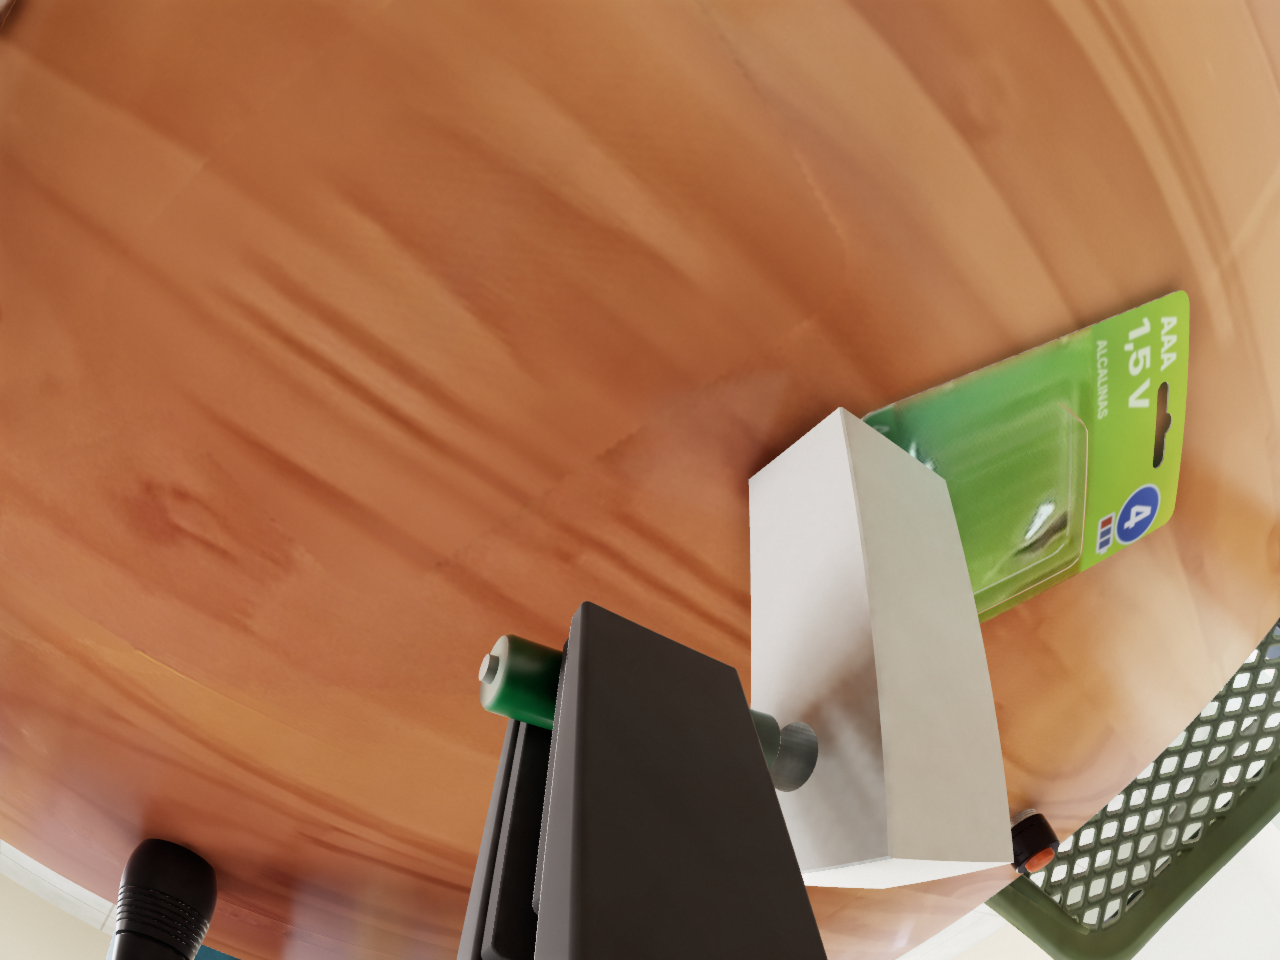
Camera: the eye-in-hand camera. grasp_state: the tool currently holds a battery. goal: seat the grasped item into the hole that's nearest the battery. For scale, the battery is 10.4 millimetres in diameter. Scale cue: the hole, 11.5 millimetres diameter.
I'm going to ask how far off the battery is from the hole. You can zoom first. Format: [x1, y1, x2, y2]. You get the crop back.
[710, 670, 840, 800]
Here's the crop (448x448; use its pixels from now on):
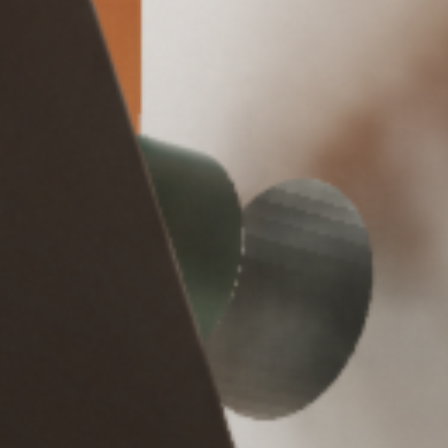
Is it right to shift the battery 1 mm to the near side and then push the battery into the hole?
Yes. It's already straight, so go ahead.
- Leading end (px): (173, 262)
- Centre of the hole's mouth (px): (281, 298)
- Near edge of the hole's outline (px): (366, 319)
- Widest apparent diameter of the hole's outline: 247 px
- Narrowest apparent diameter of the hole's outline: 167 px
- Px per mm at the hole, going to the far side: 14.6
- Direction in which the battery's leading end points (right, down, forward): [0.85, 0.39, 0.35]
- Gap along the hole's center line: 6 mm
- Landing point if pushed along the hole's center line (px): (272, 287)
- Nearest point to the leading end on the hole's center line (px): (181, 274)
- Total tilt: 2°
